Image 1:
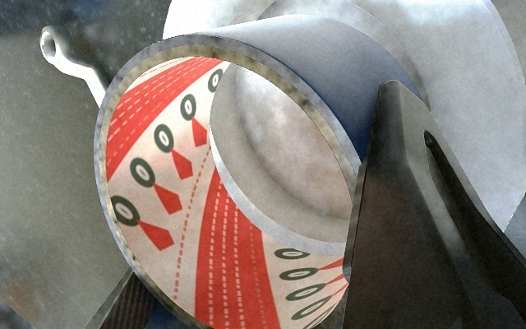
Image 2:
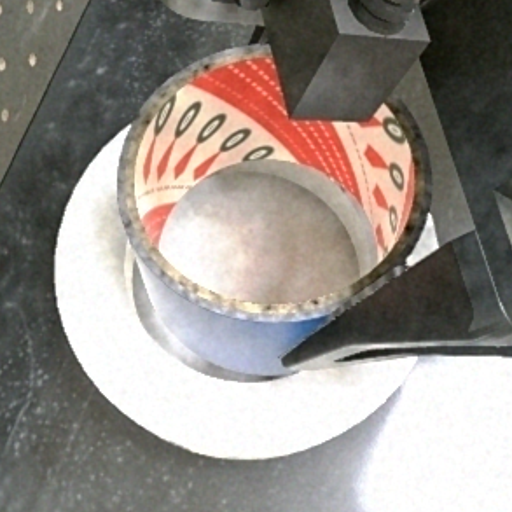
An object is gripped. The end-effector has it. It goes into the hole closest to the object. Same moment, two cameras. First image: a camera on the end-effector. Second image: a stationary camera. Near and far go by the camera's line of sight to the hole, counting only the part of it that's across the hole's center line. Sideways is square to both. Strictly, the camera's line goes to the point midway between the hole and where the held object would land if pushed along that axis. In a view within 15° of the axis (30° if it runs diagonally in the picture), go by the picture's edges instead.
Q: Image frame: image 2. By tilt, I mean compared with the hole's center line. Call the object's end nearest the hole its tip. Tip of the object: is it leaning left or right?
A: Right.
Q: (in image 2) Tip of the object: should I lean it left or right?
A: Left.
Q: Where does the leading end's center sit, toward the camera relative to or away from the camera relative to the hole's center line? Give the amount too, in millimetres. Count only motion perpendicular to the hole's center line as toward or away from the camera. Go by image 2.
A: Away, 0.9 mm
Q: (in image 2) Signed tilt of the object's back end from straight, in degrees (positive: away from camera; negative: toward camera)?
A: +6°
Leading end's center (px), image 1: (303,150)
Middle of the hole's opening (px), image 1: (304,125)
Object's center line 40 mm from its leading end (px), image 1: (232,196)
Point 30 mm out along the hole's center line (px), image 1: (248,158)
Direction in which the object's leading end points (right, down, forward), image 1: [0.52, -0.32, 0.79]
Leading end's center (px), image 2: (267,256)
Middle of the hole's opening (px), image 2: (247,262)
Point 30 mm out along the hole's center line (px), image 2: (249,226)
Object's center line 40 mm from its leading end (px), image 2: (272,190)
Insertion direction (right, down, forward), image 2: [0.01, 0.16, 0.99]
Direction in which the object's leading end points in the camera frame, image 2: [0.03, 0.26, 0.97]
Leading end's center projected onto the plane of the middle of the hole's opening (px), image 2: (266,261)
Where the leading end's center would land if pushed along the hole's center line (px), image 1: (311,144)
